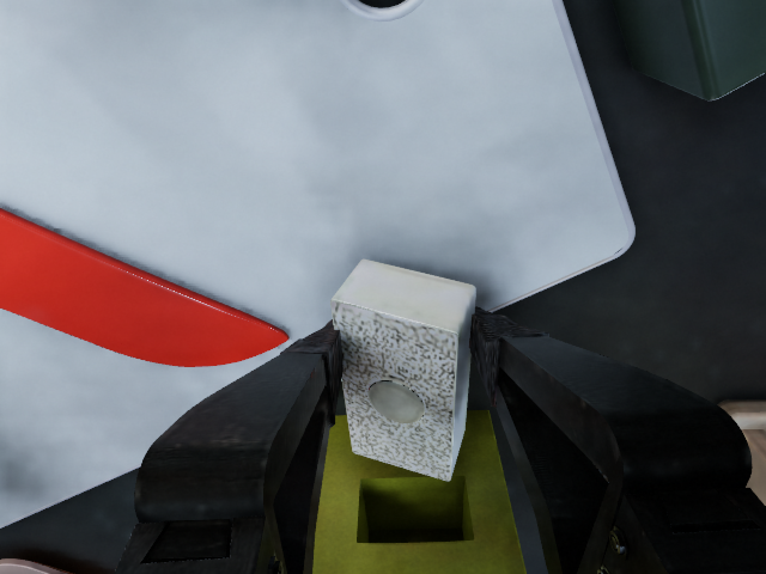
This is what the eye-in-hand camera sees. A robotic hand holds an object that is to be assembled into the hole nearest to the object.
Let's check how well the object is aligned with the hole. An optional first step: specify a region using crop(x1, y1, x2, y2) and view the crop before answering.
crop(280, 204, 650, 574)
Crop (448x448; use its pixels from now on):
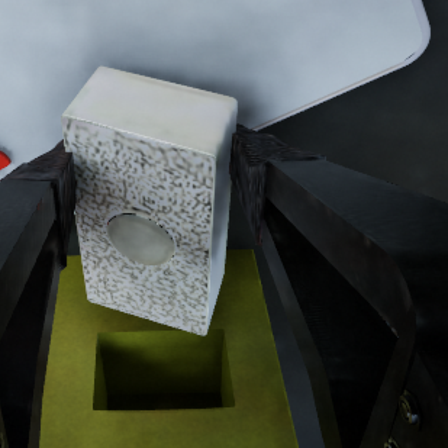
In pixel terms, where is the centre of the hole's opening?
[161, 367]
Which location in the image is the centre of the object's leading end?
[156, 288]
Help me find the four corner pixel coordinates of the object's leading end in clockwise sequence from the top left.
[114, 246], [224, 274], [206, 337], [87, 301]
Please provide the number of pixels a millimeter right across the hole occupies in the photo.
3.5
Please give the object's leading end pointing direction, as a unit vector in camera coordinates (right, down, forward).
[0.07, 0.81, 0.58]
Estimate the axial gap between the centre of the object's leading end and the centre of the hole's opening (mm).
10.3 mm
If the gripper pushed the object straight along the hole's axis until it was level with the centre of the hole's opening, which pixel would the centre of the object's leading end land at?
[157, 309]
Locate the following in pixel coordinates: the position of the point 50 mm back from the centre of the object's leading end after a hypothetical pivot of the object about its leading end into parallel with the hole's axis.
[149, 162]
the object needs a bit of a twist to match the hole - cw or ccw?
ccw
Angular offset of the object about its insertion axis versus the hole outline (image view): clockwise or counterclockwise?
clockwise
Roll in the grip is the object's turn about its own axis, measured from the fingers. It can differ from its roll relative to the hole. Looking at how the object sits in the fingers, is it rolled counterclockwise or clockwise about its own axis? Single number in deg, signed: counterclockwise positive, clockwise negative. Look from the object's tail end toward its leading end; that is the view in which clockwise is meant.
-23
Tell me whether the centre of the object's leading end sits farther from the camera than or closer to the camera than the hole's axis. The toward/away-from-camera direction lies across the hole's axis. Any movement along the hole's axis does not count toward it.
Farther
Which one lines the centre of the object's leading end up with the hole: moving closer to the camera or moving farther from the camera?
Closer
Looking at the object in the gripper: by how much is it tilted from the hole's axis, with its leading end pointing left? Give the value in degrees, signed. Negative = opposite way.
0
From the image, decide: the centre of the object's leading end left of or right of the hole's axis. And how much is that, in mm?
Left, 0.1 mm
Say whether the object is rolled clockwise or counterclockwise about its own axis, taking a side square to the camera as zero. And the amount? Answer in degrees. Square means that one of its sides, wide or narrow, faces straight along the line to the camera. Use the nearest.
Clockwise, 21°
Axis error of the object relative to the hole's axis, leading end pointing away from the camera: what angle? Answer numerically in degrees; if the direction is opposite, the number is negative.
2
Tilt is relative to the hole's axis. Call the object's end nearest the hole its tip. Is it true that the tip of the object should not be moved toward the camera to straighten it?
No
